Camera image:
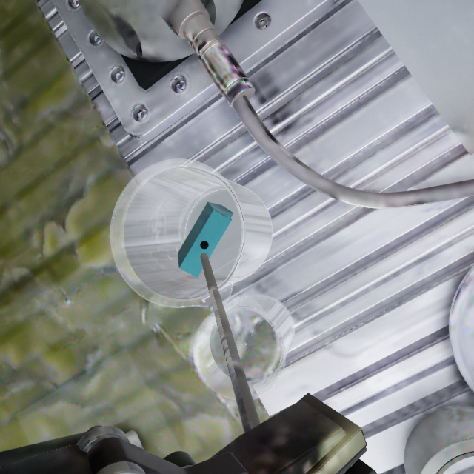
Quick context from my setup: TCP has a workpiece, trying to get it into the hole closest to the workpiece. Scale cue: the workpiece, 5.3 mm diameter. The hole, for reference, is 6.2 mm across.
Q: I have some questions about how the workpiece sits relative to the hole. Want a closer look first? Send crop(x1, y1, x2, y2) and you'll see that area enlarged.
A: crop(170, 200, 270, 300)
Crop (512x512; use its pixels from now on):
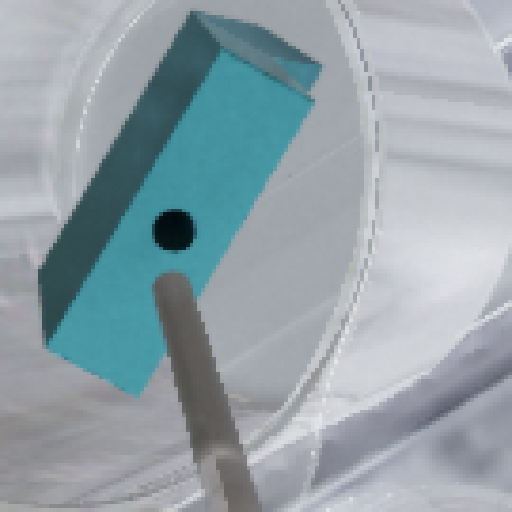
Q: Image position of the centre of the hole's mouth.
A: [174, 230]
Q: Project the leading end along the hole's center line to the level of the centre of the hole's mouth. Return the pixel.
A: [163, 265]
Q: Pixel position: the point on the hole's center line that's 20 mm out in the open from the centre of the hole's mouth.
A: [186, 261]
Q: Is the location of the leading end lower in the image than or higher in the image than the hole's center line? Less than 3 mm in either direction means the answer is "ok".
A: Lower
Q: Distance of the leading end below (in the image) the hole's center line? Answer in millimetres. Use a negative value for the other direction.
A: 4.9
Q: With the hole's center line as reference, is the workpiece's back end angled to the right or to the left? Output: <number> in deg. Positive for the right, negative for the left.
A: 0
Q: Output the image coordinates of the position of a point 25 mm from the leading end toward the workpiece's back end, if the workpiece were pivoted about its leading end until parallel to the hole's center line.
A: [186, 331]
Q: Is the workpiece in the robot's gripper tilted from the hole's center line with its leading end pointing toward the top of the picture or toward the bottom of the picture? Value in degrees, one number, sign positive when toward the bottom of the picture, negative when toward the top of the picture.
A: -3
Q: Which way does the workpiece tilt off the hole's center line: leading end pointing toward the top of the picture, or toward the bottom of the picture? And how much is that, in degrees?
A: 3° up
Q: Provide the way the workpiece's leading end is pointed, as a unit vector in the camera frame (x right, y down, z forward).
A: [-0.16, -0.24, 0.96]
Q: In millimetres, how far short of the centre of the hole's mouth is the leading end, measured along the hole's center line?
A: Can't tell exactly from nearly end-on: about 0 to 21 mm. A side view would help.
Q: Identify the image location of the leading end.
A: [170, 285]
